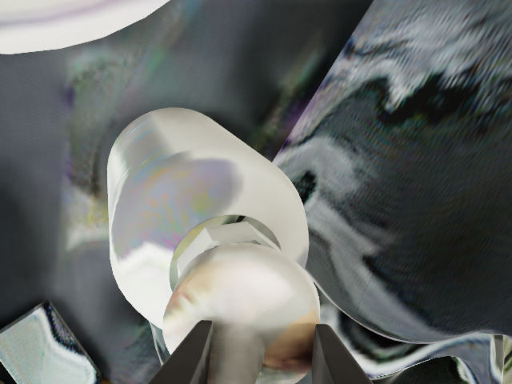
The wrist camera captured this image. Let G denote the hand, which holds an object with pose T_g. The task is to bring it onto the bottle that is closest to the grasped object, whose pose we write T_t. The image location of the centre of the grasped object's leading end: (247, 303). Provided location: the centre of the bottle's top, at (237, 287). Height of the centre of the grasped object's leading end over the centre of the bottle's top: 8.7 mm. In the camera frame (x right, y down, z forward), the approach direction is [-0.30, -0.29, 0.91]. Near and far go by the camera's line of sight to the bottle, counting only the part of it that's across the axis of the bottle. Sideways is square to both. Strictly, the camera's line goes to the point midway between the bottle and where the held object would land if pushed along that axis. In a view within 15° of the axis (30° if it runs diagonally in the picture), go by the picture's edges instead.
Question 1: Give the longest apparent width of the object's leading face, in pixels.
144
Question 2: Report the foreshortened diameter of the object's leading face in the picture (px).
114
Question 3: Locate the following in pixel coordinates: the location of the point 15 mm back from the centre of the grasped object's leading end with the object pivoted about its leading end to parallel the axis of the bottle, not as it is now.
(265, 336)
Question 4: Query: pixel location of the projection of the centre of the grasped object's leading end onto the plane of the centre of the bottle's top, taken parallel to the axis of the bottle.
(238, 286)
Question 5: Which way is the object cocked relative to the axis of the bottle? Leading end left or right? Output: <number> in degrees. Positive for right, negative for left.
+25
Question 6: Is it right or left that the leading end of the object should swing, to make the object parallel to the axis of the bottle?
left
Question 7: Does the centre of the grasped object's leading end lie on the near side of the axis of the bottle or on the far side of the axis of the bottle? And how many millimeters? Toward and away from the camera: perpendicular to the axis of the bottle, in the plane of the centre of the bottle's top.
0.1 mm to the near side
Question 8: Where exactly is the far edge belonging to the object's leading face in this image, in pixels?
(274, 355)
